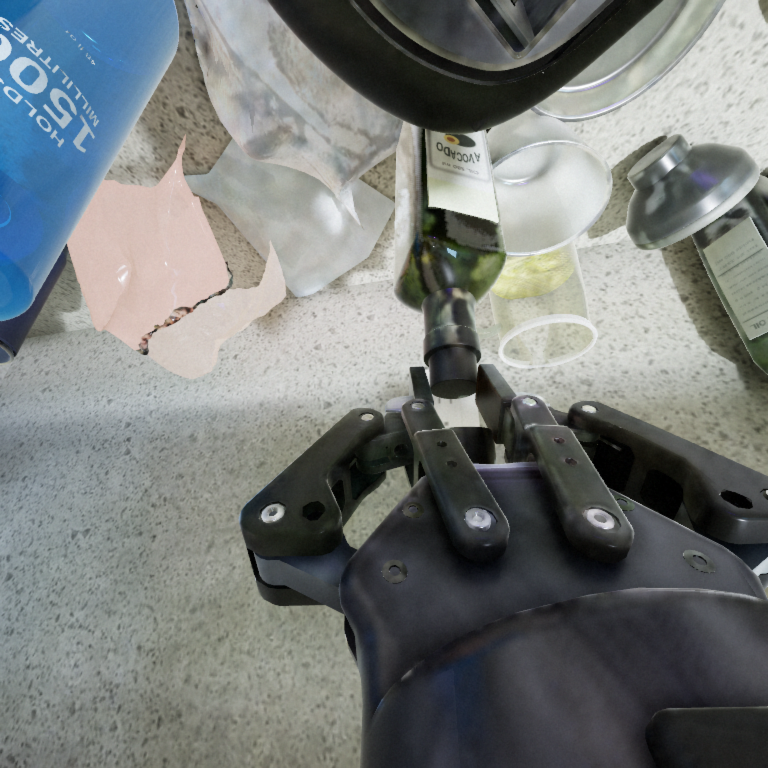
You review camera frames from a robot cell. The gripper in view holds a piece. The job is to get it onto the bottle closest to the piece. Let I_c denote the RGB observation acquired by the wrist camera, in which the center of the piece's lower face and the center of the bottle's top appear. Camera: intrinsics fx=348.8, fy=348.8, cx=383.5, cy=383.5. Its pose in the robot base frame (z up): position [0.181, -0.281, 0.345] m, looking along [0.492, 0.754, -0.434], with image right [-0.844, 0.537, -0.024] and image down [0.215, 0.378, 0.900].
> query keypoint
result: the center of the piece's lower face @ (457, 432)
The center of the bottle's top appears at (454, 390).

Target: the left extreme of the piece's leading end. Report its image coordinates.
(424, 433)
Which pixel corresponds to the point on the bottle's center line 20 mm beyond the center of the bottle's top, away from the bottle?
(456, 427)
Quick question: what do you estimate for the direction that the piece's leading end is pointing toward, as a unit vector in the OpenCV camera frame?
[-0.02, -0.96, 0.29]
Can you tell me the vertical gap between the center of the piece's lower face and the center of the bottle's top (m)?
0.0261 m
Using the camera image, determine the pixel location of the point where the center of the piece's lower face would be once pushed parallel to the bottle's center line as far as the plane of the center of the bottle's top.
(454, 379)
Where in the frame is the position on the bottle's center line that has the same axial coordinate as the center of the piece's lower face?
(457, 439)
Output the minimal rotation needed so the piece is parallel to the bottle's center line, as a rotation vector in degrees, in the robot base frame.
[9, -2, 0]
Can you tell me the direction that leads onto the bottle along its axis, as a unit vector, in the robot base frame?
[0.00, 0.00, -1.00]
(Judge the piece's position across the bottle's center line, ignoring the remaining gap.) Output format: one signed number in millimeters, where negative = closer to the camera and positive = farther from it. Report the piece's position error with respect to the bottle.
-12.0
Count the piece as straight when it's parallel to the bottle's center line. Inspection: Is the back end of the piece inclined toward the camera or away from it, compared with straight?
The back end is inclined 9° away from the camera.
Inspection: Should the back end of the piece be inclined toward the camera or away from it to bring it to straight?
The back end should be inclined 9° toward the camera.
